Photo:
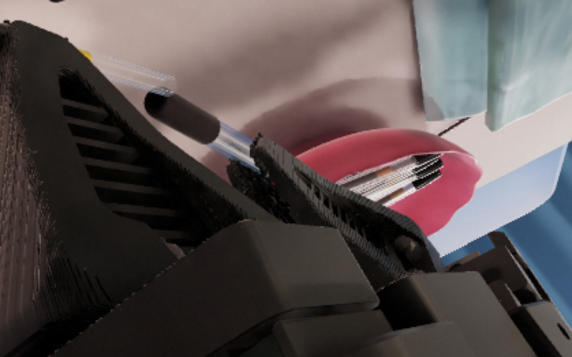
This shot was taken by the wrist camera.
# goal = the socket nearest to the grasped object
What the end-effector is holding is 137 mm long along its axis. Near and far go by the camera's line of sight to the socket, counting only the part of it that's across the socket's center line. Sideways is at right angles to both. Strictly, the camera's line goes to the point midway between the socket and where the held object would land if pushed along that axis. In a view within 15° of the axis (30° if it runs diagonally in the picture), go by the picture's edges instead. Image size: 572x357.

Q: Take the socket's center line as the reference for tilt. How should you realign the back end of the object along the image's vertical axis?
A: Tilt it up
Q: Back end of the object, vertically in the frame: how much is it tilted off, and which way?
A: 10.3°, down
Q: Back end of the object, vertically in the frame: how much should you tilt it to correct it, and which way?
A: 10.3°, up
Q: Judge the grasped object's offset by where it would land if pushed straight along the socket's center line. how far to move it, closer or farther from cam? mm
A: farther, 4 mm
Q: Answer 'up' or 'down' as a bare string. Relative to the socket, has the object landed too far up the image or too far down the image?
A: up
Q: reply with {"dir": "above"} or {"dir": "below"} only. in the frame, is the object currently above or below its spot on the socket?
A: {"dir": "above"}
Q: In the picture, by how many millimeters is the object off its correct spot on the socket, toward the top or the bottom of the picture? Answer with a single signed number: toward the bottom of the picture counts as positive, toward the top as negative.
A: -5 mm
